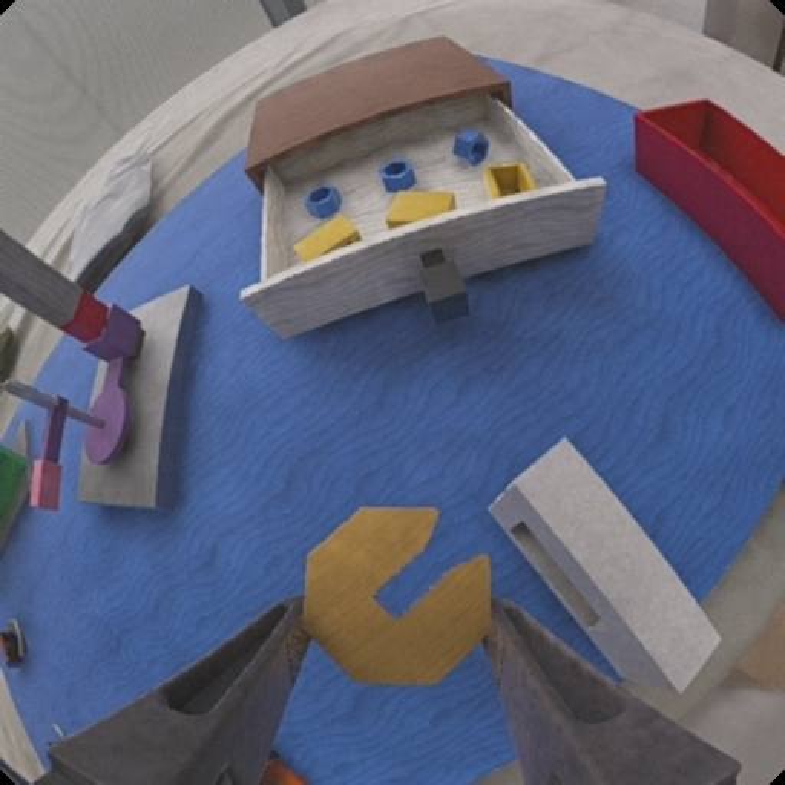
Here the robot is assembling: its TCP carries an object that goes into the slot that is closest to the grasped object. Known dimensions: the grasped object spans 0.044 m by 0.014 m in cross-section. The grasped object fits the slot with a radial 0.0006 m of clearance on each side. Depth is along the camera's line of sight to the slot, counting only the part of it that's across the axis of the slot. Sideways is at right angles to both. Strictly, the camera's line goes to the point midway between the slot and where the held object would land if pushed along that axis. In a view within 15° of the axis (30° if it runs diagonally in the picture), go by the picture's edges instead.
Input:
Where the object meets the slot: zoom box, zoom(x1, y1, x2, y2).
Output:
zoom(220, 220, 690, 690)
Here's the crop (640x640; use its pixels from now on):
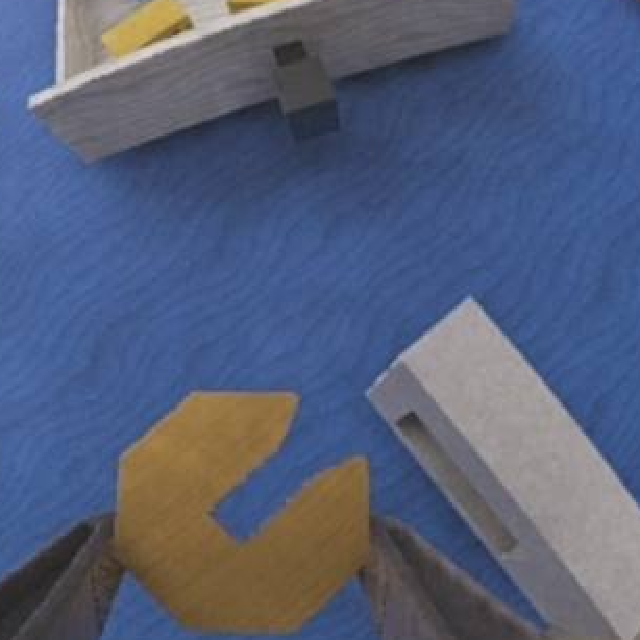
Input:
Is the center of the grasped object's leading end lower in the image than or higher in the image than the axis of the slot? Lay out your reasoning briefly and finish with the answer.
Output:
Leading end at (325, 430), slot at (462, 490)
Gap along the axis ≈ 18.7 mm
Pushed straight in, it lands at (398, 374)
Its miss has a component of 129.7 px toward the top of the picture
Scale that way ≈ 4.54 px/mm
Offset = 129.7 / 4.54 = 28.6 mm
Answer: higher
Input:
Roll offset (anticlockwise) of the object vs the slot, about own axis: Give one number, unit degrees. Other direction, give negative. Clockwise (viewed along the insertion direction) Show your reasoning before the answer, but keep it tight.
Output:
Across its leading end, its midline runs from (285, 393) to (365, 467)
Matched to the slot, that would run from (285, 393) to (365, 467)
So it's rolled about 0°
Answer: 0
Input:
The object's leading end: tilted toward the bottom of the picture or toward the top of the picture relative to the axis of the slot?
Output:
up
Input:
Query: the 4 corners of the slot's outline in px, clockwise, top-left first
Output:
(394, 421), (412, 409), (533, 561), (502, 557)
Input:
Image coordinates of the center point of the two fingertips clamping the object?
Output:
(242, 542)
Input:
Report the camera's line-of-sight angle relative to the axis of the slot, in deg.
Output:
72°
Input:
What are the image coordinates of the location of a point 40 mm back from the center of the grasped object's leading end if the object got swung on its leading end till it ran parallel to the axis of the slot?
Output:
(148, 546)
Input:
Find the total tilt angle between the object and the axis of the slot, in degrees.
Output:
10°
